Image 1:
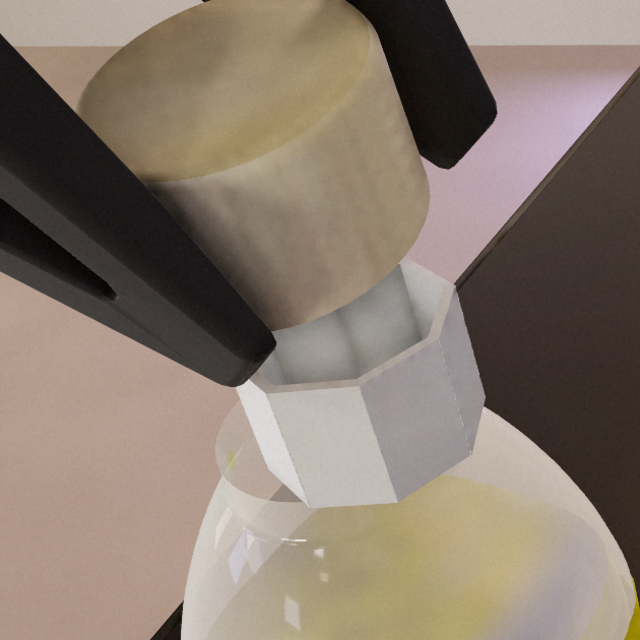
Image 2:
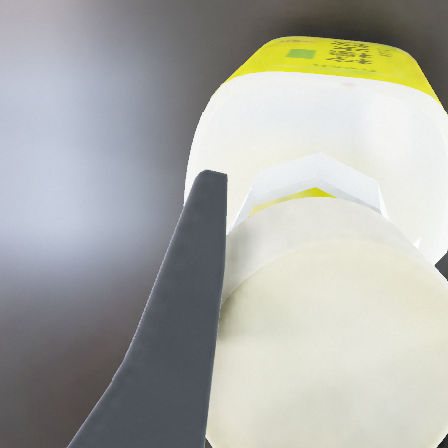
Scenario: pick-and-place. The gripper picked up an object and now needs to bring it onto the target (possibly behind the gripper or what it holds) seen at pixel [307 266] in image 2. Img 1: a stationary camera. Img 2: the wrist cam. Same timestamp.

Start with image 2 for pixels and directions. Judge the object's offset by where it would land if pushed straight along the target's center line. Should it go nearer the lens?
Yes
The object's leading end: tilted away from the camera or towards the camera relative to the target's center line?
Away
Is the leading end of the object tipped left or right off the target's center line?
Left
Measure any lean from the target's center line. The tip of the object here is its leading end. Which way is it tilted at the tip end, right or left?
left
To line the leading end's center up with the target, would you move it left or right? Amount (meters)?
Left, 0.0014 m
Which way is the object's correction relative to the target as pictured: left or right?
Left
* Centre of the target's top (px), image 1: (341, 320)
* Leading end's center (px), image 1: (287, 224)
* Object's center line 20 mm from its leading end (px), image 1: (219, 81)
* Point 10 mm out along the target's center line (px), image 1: (317, 250)
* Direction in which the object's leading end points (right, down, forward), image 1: [0.22, 0.68, 0.70]
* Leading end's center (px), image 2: (312, 315)
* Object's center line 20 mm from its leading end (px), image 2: (336, 375)
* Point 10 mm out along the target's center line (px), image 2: (304, 290)
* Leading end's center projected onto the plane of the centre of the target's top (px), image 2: (315, 278)
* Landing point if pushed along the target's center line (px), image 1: (322, 324)
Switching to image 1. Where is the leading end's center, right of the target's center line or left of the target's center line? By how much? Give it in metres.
Left, 0.0023 m
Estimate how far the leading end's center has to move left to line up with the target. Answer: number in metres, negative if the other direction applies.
-0.0023
